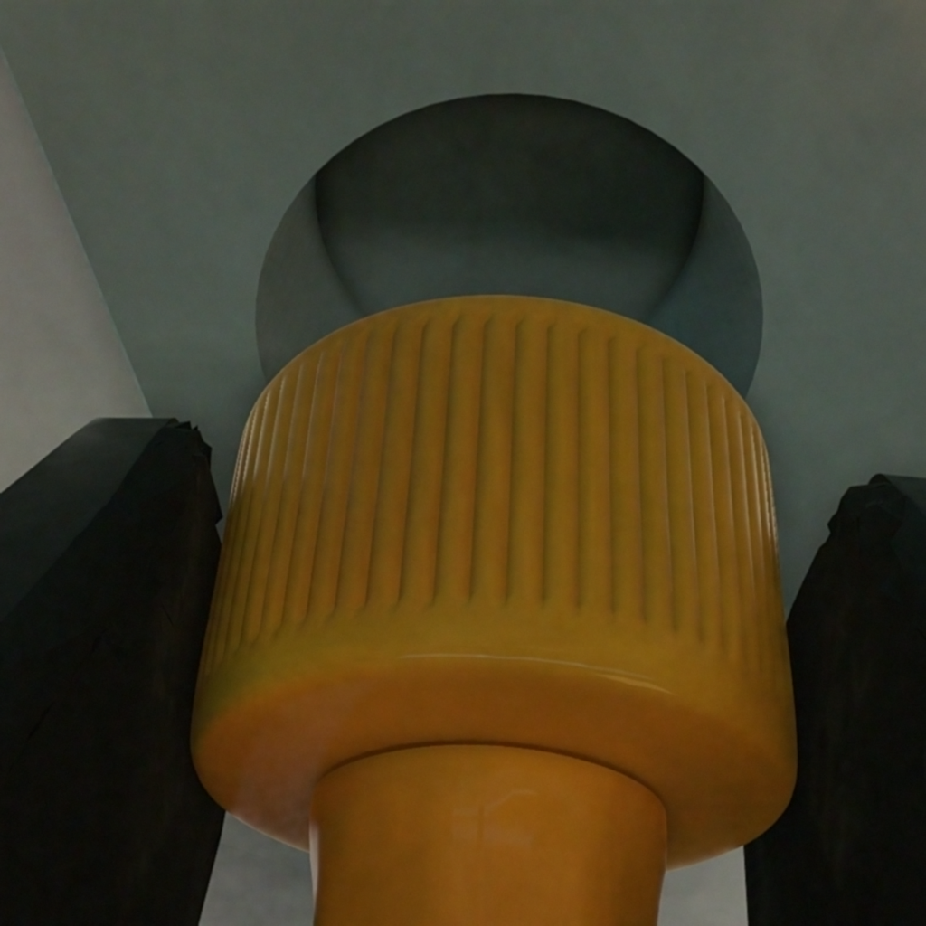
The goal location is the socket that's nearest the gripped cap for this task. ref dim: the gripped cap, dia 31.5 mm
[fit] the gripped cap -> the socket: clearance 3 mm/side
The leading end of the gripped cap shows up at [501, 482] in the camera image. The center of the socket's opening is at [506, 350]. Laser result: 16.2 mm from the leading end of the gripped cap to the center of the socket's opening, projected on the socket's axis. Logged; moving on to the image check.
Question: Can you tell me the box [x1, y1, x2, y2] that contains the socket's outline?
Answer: [255, 94, 763, 540]

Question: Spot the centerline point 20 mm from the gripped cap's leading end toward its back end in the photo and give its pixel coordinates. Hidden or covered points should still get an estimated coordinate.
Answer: [487, 806]

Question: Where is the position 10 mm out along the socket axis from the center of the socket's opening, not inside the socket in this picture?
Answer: [505, 425]

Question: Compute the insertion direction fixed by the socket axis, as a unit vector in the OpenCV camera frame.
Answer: [0.04, -0.59, 0.81]

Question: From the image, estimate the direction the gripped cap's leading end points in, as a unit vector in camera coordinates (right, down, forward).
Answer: [0.06, -0.78, 0.62]

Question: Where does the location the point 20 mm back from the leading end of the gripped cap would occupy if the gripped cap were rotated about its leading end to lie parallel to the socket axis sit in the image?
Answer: [496, 750]

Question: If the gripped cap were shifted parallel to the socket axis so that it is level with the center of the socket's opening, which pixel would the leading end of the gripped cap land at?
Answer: [503, 350]

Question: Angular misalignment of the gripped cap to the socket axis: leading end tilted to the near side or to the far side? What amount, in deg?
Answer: Near side, 15°

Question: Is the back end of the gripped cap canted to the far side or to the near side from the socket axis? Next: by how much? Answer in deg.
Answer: Far side, 15°

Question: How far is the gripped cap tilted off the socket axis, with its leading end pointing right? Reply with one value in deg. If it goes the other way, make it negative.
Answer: 1

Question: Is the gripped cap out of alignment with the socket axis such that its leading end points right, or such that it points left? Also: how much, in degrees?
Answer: Right, 1°
